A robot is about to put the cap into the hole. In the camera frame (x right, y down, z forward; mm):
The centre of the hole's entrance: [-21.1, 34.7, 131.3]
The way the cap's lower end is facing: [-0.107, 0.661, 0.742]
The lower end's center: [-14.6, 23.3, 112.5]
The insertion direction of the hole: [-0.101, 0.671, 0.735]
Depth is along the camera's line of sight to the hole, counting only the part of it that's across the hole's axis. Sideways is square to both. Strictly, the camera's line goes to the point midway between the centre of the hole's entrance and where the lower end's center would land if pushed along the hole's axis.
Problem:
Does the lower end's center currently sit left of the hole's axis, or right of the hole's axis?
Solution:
right

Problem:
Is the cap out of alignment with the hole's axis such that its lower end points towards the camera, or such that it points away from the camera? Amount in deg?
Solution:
1° away

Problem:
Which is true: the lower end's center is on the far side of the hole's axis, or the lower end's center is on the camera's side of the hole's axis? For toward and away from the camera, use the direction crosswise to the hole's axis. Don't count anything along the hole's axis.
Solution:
camera's side

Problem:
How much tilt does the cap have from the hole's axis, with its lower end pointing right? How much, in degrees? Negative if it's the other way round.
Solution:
0
